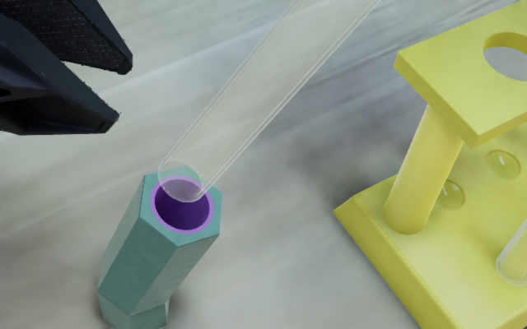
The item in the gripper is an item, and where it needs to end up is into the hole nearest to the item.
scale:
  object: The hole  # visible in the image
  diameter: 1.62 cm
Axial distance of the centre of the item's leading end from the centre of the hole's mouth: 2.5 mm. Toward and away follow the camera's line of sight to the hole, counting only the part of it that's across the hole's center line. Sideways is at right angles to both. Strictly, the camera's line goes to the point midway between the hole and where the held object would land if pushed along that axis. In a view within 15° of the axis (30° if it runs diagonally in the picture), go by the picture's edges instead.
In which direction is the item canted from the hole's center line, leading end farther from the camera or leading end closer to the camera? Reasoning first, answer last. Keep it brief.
If it were straight, the item would be seen about 35° from end-on
It's seen about 44° from end-on
Its back end leans 44 - 35 = 9° farther from the camera, so its leading end points closer to the camera
Answer: Closer
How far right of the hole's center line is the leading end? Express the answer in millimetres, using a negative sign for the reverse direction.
-4.0
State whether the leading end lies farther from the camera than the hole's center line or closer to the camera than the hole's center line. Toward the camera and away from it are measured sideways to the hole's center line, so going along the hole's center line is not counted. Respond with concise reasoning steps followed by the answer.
Leading end at [180, 180], hole at [182, 204]
Gap along the axis ≈ 2.5 mm
Pushed straight in, it lands at [178, 184]
Its miss has a component of 14.6 px farther from the camera
Scale that way ≈ 2.92 px/mm
Offset = 14.6 / 2.92 = 5.0 mm
Answer: Farther
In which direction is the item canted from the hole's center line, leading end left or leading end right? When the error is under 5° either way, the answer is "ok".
Left
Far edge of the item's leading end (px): [190, 164]
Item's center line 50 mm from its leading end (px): [275, 70]
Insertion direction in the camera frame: [-0.39, 0.51, 0.77]
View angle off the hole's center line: 33°
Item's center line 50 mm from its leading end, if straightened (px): [245, 74]
